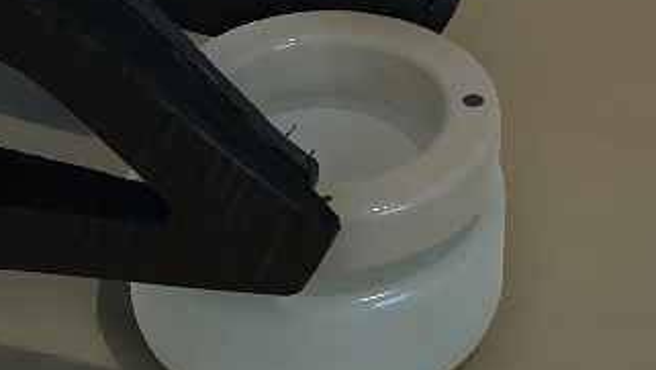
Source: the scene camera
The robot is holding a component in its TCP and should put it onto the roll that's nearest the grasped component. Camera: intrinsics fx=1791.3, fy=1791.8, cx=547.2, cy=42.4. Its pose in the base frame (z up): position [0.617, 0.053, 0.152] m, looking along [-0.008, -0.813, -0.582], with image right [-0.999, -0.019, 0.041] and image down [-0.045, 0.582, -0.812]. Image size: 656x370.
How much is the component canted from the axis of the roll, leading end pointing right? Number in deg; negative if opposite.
0
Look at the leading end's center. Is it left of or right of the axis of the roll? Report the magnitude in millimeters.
2 mm right
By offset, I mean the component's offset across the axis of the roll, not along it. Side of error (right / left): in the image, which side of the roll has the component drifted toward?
Right
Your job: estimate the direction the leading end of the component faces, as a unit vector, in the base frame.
[0.01, 0.01, -1.00]
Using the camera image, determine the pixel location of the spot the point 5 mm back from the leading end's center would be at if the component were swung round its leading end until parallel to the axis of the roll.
[327, 127]
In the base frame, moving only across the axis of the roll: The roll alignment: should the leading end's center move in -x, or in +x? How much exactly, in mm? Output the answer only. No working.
2 mm +x
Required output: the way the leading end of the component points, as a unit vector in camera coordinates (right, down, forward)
[-0.05, 0.82, 0.57]
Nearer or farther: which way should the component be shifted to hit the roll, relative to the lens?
Farther
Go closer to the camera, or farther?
Farther.
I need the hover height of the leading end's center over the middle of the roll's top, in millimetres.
3
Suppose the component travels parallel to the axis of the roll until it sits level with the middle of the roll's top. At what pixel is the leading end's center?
[329, 180]
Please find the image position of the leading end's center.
[328, 161]
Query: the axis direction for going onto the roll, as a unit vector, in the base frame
[0.00, 0.00, -1.00]
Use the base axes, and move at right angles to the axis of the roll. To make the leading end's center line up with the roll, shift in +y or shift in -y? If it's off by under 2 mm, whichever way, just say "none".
none
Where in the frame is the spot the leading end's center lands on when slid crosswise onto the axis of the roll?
[314, 158]
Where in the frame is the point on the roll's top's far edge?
[310, 65]
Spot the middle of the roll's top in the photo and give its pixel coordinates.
[315, 177]
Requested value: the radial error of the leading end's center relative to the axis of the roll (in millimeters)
2
